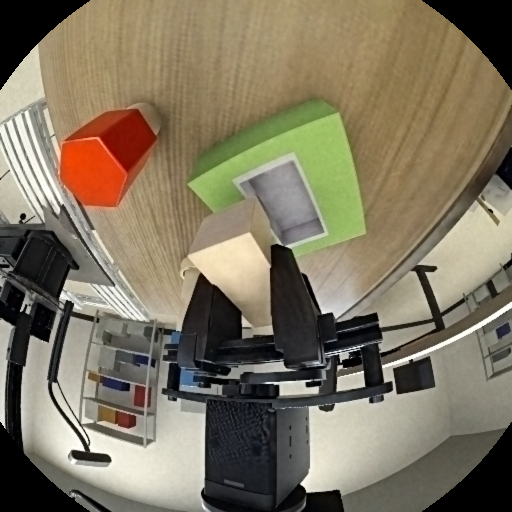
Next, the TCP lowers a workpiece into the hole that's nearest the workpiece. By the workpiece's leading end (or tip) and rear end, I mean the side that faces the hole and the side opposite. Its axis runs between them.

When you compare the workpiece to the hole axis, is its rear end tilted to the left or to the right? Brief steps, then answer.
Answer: Leading end at (257, 251)
20 mm back along its center line: (254, 279)
If it were straight, that would be at (258, 283)
The difference has a component of 3.1 px to the left
At about 2.02 px/mm, that's 3.1 / 2.02 = 1.5 mm
Its rear end leans asin(1.5 / 20) = 4° that way, so its leading end points to the right
Answer: Left
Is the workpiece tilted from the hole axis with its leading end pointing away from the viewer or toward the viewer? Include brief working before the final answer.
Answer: Leading end at (257, 251)
20 mm back along its center line: (254, 279)
If it were straight, that would be at (258, 283)
The difference has a component of 4.1 px toward the viewer
At about 1.02 px/mm, that's 4.1 / 1.02 = 4.0 mm
Its rear end leans asin(4.0 / 20) = 12° that way, so its leading end points away from the viewer
Answer: Away
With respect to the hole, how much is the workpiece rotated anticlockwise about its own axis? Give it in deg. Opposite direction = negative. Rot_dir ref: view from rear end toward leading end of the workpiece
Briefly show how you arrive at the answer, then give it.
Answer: Across its leading end, its midline runs from (234, 259) to (282, 244)
Matched to the hole, that would run from (234, 259) to (281, 243)
So it's rolled about 2° clockwise
Answer: -2
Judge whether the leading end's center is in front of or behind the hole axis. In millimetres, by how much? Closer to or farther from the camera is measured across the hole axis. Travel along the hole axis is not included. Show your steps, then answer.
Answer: Leading end at (257, 251), hole at (288, 210)
Gap along the axis ≈ 35.2 mm
Pushed straight in, it lands at (255, 209)
Its miss has a component of 4.0 px toward the viewer
Scale that way ≈ 1.12 px/mm
Offset = 4.0 / 1.12 = 3.6 mm
Answer: In front, 3.6 mm
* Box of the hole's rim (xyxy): [238, 159, 324, 246]
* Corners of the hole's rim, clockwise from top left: (238, 183), (293, 159), (324, 232), (283, 246)
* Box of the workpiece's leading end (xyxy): [203, 194, 300, 290]
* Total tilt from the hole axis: 12°
